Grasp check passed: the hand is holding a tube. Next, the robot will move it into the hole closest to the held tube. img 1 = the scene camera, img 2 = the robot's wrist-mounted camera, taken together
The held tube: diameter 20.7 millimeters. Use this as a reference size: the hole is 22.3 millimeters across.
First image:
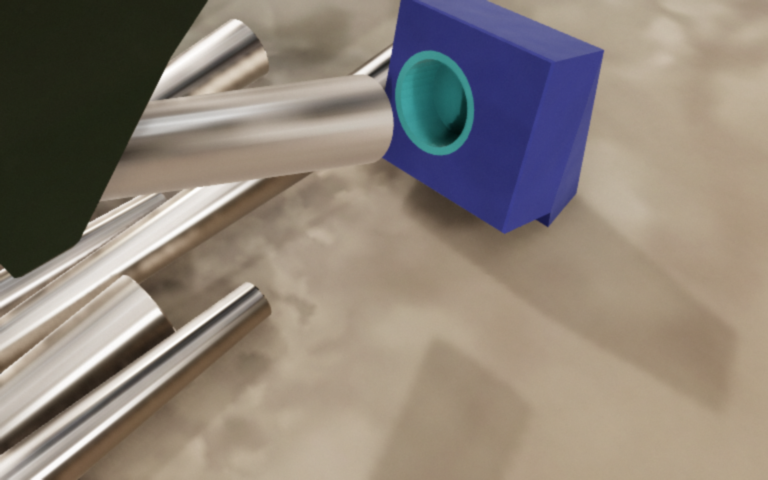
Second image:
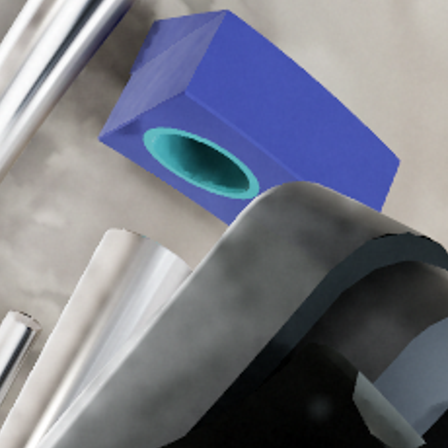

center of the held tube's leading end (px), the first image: (364, 119)
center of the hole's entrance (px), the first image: (432, 103)
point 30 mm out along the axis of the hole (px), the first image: (346, 126)
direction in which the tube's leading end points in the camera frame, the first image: [0.74, -0.20, 0.64]
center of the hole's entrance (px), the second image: (200, 164)
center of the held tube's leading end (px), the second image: (151, 256)
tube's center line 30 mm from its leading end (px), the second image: (79, 382)
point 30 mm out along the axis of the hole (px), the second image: (139, 285)
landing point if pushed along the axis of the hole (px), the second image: (198, 162)
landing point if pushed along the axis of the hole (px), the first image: (431, 102)

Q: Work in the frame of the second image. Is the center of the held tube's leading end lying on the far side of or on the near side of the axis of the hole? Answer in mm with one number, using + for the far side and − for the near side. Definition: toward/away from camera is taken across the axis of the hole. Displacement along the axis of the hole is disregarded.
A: -0.5

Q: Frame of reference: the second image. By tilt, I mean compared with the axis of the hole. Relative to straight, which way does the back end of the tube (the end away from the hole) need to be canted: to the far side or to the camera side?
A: Far side

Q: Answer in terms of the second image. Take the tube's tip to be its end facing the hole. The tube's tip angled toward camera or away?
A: away
